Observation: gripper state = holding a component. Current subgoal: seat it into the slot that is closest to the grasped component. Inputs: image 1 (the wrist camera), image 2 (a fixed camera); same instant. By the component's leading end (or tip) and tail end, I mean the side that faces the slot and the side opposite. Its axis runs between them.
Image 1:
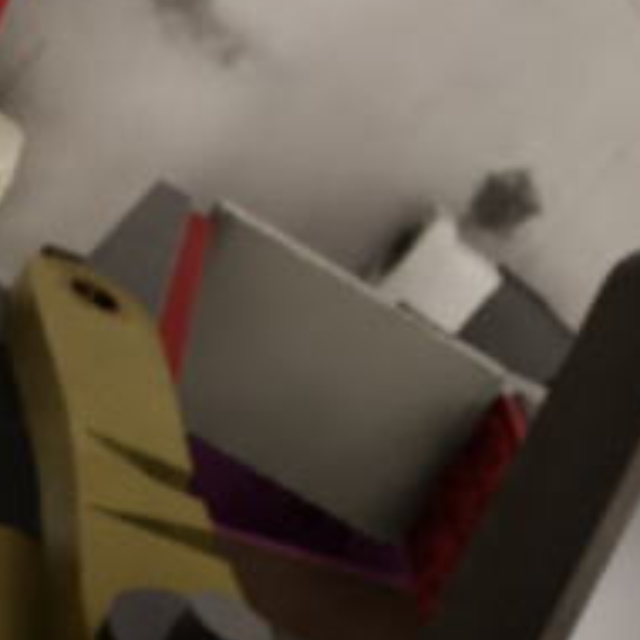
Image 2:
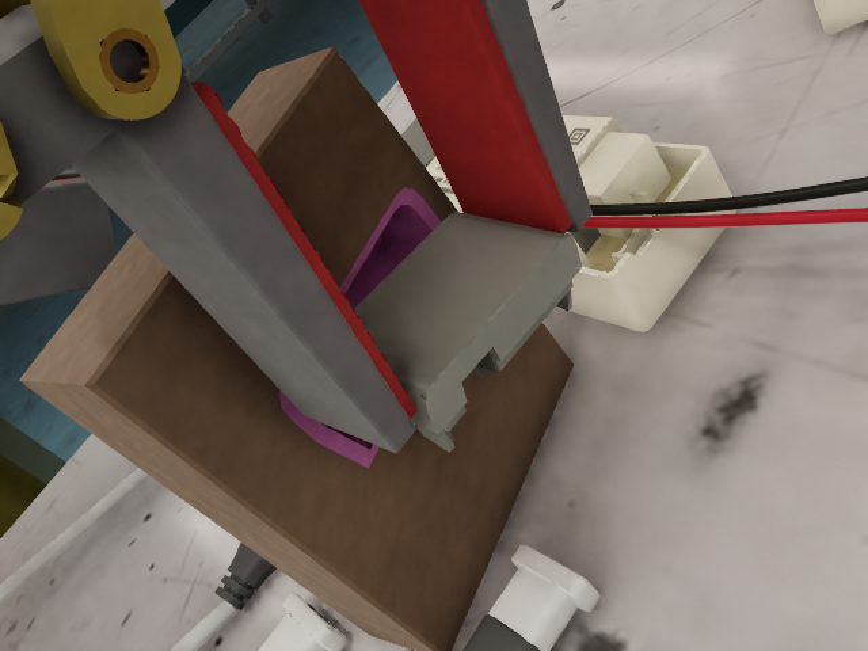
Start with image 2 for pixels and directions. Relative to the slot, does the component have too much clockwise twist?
Yes.
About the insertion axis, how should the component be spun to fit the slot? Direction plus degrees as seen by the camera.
CCW 9.8°
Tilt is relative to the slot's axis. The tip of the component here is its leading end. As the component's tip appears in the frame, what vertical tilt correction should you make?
Tip tilted down
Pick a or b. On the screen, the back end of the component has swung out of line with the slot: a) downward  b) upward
a
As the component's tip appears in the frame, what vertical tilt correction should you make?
Tip tilted down
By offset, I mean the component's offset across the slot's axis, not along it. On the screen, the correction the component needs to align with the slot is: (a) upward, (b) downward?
(b) downward
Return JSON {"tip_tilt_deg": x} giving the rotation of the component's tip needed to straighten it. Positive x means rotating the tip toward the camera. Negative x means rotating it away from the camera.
{"tip_tilt_deg": -1.6}
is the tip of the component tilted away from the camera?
no
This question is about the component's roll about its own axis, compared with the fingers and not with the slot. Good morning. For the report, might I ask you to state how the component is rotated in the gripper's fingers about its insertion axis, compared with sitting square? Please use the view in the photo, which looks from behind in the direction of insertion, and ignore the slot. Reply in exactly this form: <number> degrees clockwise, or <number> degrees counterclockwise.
3.1 degrees clockwise
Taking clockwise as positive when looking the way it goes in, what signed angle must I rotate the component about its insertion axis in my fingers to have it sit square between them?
-3.1°
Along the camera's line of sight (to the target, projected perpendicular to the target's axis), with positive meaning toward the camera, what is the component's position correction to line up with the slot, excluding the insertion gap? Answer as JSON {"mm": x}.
{"mm": -1.4}
